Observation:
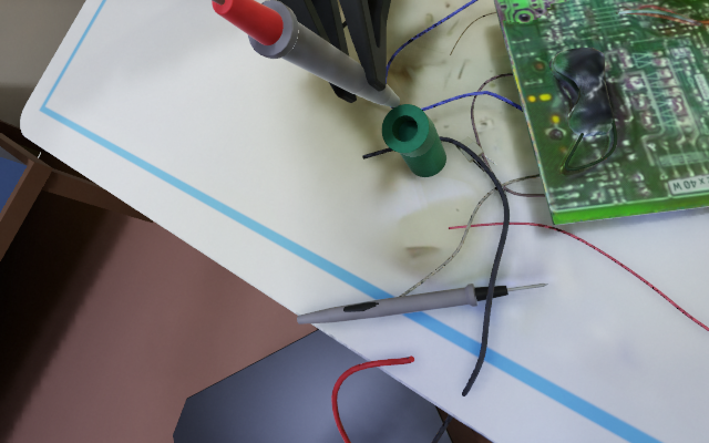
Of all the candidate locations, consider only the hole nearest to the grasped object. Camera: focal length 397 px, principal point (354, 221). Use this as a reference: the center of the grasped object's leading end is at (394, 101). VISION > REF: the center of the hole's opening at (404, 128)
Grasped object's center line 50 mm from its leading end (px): (362, 82)
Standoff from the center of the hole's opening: 6.0 mm
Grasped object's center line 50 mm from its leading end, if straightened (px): (365, 75)
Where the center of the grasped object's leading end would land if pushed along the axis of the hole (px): (397, 104)
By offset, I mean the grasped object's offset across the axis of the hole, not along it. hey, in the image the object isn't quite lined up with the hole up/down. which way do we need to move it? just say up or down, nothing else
down
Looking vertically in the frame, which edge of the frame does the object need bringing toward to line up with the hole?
The bottom edge
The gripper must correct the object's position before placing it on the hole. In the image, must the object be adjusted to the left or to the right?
To the right
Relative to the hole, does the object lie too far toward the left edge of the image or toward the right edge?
It lies too far toward the left edge.
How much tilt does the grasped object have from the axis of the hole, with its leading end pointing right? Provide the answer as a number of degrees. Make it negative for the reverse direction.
1
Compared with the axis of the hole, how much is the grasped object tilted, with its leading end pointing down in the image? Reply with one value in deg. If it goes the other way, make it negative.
-3
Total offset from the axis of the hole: 14.0 mm
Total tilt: 3°
